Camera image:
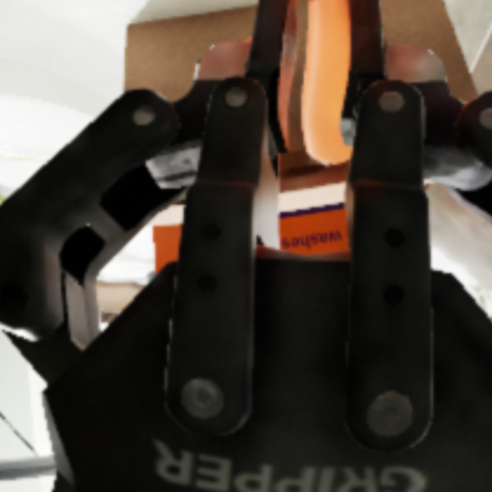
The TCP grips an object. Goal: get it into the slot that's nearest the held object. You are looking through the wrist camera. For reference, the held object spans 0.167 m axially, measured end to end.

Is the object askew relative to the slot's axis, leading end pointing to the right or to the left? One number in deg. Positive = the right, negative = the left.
-2
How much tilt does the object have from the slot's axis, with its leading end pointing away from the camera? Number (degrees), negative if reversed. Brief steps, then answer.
Leading end at (337, 156)
50 mm back along its center line: (330, 81)
If it were straight, that would be at (330, 104)
The difference has a component of 23.7 px further from the camera
At about 2.85 px/mm, that's 23.7 / 2.85 = 8.3 mm
Its back end leans asin(8.3 / 50) = 10° that way, so its leading end points nearer to the camera
=> -10
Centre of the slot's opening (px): (295, 163)
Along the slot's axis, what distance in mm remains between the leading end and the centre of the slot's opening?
Can't tell exactly at this size: probably 0 to 22 mm. A closer look would help.
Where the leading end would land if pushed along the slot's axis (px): (337, 158)
